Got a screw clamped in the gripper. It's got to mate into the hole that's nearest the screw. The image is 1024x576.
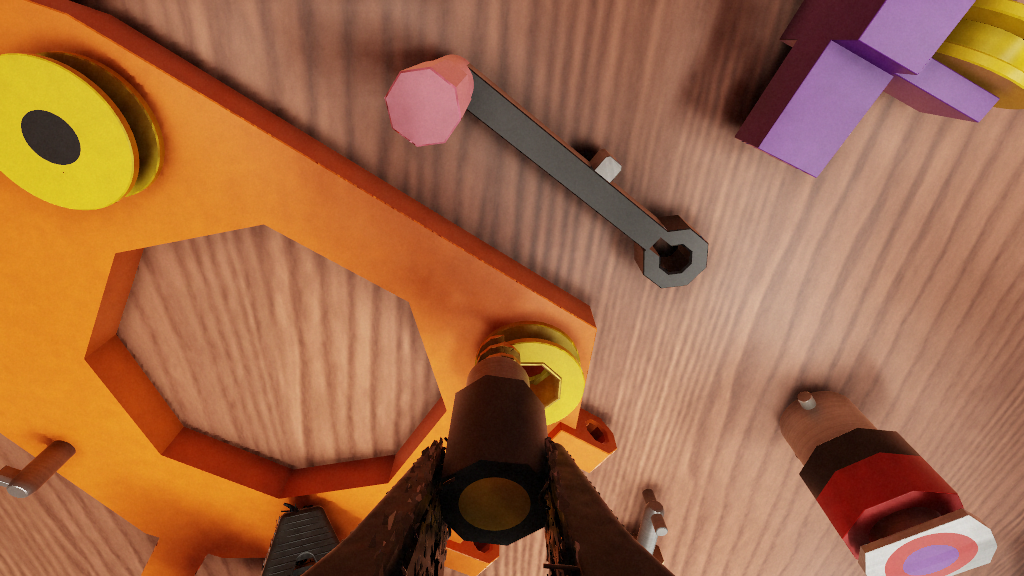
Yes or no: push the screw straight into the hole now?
No. Swing the screw's back end 5.9 deg away from the camera, pivoting on its leading end. Move the screw 8.4 mm right and 14.8 mm away from the camera. Then guide it straight in.

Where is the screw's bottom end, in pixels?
(498, 351)

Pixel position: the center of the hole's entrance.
(528, 388)

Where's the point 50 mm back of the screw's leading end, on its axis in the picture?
(495, 489)

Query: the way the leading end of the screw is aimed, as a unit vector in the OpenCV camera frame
[-0.01, -0.39, 0.92]

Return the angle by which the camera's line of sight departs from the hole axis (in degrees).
41.2 deg

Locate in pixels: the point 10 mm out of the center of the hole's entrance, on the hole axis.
(530, 412)

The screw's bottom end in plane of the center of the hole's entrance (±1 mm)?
yes

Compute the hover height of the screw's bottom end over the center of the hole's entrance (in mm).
0.7 mm

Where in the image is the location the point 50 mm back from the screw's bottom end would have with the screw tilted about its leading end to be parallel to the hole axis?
(496, 508)

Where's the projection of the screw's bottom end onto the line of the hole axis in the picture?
(528, 390)

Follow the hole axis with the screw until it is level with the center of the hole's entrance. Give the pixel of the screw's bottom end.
(499, 350)
